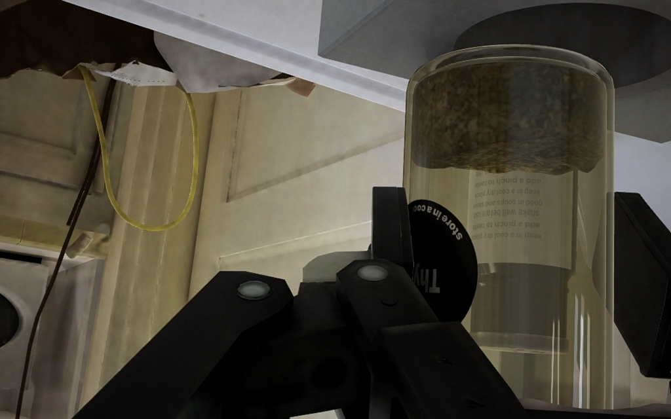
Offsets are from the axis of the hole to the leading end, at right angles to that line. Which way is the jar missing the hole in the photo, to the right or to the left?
It's missing it to the left.

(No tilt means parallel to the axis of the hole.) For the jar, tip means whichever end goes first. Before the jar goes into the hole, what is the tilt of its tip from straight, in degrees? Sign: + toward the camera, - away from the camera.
+4°

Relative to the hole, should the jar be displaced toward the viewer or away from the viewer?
Toward the viewer

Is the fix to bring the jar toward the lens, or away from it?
Toward the lens, 2 mm.

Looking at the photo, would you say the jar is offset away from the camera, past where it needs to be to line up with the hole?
Yes
